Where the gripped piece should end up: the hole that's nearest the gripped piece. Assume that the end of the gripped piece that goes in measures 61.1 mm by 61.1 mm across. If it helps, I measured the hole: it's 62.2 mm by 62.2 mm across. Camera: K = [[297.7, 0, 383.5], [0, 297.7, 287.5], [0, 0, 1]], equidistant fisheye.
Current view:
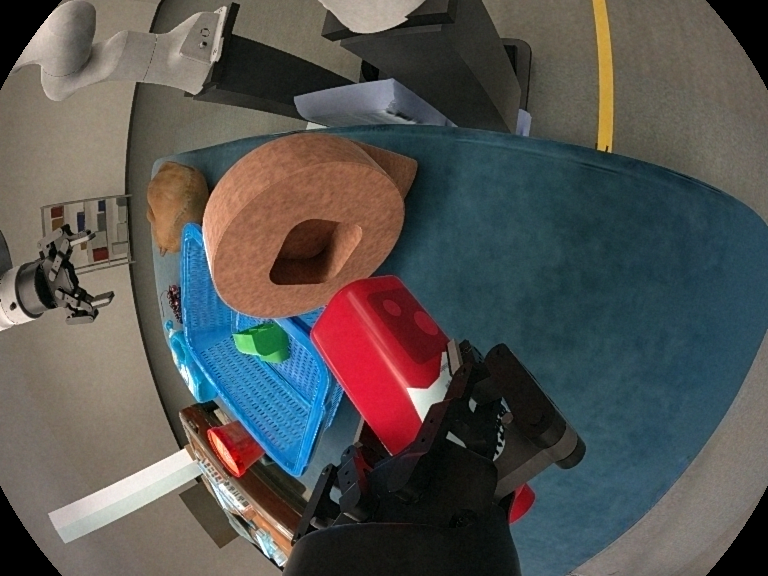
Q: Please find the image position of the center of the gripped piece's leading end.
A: (352, 305)
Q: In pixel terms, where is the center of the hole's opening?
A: (316, 255)
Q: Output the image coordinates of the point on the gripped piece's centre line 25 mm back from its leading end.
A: (373, 333)
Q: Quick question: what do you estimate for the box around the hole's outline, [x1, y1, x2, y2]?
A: [263, 216, 369, 285]
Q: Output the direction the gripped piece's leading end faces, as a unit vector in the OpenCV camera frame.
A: [-0.59, -0.73, 0.35]
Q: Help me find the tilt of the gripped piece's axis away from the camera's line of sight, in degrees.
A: 68
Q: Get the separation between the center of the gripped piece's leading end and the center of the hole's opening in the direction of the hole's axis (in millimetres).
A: 41.4
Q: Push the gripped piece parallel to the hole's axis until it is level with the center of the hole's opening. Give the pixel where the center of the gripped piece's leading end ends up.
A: (327, 262)
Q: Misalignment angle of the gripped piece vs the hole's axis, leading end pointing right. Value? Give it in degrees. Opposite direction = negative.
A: -5
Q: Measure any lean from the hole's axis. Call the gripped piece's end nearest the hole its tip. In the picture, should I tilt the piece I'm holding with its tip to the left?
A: No
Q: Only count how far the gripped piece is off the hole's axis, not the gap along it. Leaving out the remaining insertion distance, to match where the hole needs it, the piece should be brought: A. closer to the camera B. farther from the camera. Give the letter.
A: A
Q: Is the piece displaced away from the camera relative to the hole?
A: Yes
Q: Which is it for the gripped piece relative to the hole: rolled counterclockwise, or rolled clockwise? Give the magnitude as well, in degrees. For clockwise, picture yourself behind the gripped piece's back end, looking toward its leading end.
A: 0°
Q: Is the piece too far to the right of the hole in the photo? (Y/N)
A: Y
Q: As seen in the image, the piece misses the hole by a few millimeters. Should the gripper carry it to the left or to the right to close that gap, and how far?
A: To the left, 4.4 mm
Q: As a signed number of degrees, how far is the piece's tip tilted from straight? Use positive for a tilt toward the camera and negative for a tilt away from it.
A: +4°
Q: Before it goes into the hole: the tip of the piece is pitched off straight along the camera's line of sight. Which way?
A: Toward the lens
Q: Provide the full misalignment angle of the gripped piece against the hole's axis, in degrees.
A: 6
